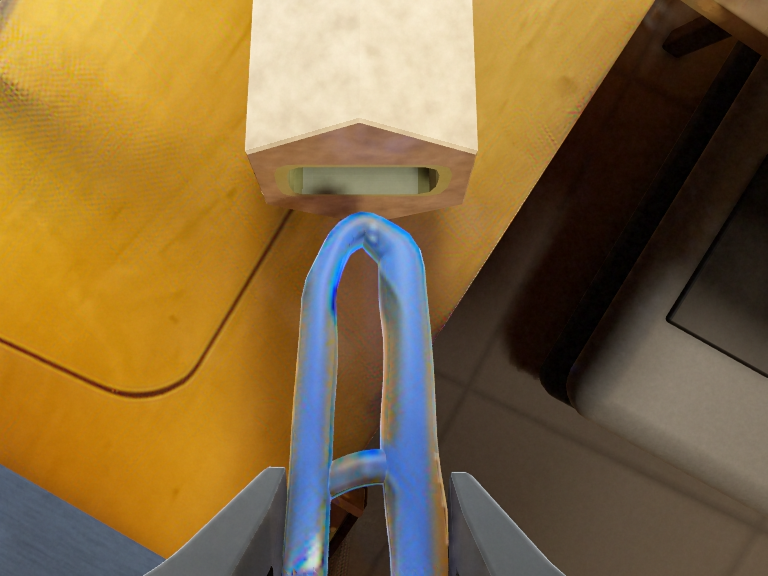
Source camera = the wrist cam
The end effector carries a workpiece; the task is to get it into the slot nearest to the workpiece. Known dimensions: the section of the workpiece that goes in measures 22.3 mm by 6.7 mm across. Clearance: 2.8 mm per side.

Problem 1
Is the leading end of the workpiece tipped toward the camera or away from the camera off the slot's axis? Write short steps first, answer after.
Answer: If it were straight, the workpiece would be seen about 69° from end-on
It's seen about 65° from end-on
Its rear end leans 69 - 65 = 4° toward the camera, so its leading end points away from the camera
Answer: away
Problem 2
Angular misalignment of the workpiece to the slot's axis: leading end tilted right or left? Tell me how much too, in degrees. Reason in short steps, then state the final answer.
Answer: Leading end at (365, 217)
50 mm back along its center line: (361, 509)
If it were straight, that would be at (363, 509)
The difference has a component of 2.2 px left
At about 6.34 px/mm, that's 2.2 / 6.34 = 0.3 mm
Its rear end leans asin(0.3 / 50) = 0° that way
Answer: 0°
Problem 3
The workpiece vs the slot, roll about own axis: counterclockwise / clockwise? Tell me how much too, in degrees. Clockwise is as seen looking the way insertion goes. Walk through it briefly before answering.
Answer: Across its leading end, its midline runs from (343, 216) to (387, 217)
Matched to the slot, that would run from (343, 217) to (387, 217)
So it's rolled about 1° clockwise
Answer: clockwise, 1°
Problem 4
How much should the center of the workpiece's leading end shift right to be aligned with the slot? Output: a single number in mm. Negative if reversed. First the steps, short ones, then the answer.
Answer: Leading end at (365, 217), slot at (363, 181)
Gap along the axis ≈ 8.1 mm
Pushed straight in, it lands at (365, 175)
Its miss has a component of 2.3 px right
Scale that way ≈ 5.47 px/mm
Offset = 2.3 / 5.47 = 0.4 mm
Answer: -0.4
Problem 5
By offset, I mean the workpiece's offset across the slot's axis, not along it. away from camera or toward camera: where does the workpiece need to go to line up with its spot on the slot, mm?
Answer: away from camera, 2.7 mm
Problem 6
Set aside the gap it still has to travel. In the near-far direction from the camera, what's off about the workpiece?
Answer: It's too near the camera.
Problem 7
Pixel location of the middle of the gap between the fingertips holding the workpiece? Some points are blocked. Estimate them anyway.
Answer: (367, 501)
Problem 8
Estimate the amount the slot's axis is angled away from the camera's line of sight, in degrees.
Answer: 66°
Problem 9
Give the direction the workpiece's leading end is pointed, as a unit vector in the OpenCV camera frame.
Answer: [0.00, -0.94, 0.33]
